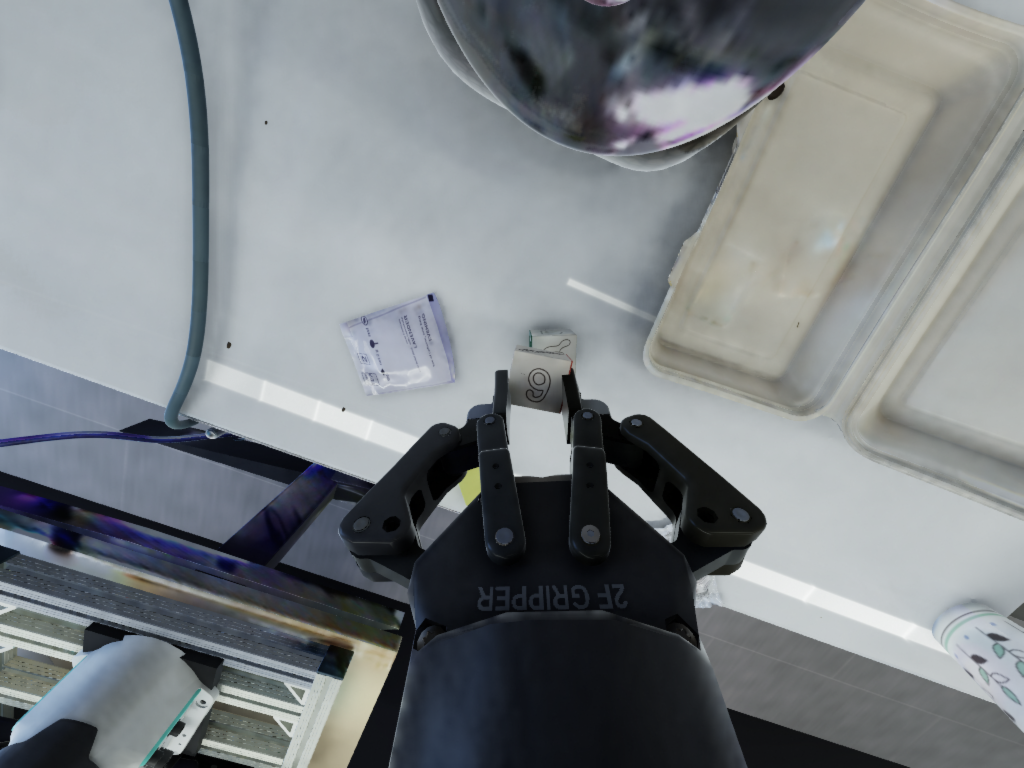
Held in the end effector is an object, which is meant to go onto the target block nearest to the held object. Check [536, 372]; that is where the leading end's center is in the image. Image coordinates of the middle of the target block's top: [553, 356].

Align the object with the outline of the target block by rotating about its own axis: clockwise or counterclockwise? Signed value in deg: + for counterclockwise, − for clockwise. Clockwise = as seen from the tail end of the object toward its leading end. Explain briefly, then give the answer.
Across its leading end, its midline runs from [511, 367] to [561, 377]
Matched to the target block, that would run from [510, 373] to [562, 372]
So it's rolled about 12° clockwise
Final answer: +12
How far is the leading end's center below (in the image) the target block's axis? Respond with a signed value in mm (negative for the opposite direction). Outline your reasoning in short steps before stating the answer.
Leading end at [536, 372], target block at [553, 356]
Gap along the axis ≈ 35.3 mm
Pushed straight on, it lands at [533, 359]
Its miss has a component of 2.9 px down in the image
Scale that way ≈ 1.41 px/mm
Offset = 2.9 / 1.41 = 2.1 mm
Final answer: +2.1
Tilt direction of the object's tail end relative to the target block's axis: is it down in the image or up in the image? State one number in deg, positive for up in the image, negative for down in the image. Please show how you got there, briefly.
Leading end at [536, 372]
20 mm back along its center line: [537, 378]
If it were straight, that would be at [538, 382]
The difference has a component of 3.5 px up in the image
At about 1.76 px/mm, that's 3.5 / 1.76 = 2.0 mm
Its tail end leans asin(2.0 / 20) = 6° that way, so its leading end points down in the image
Final answer: +6
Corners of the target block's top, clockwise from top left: [530, 335], [577, 334], [575, 376], [531, 377]
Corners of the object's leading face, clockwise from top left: [515, 344], [566, 354], [556, 400], [506, 391]
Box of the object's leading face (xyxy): [506, 344, 566, 400]
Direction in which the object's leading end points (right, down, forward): [0.03, -0.20, 0.98]
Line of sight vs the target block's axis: 14°
